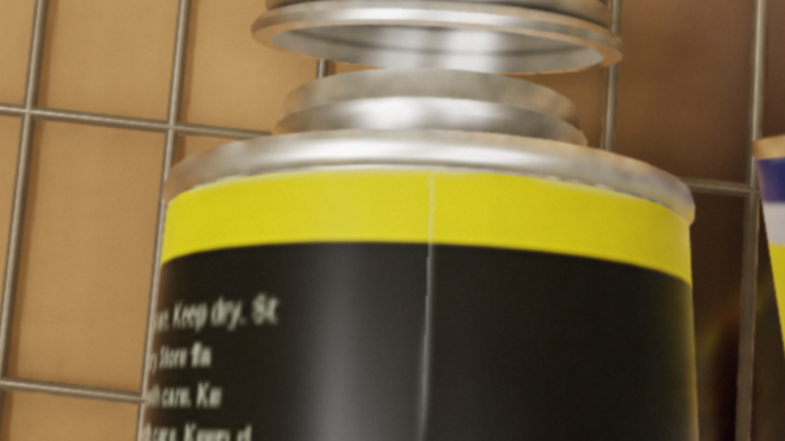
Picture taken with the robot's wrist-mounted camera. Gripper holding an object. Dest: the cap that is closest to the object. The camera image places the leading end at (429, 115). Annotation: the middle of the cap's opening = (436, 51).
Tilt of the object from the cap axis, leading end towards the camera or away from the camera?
away
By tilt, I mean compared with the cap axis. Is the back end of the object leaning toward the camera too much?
Yes
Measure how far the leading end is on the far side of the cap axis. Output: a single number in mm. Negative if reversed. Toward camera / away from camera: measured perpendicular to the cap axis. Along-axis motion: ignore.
+4.7
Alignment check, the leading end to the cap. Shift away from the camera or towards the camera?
towards
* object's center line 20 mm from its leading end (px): (424, 263)
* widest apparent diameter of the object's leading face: 295 px
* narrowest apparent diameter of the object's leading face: 85 px
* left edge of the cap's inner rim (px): (271, 42)
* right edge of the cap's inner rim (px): (602, 61)
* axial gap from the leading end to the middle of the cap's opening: 8.1 mm
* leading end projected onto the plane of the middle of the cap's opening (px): (433, 56)
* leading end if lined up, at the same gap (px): (432, 112)
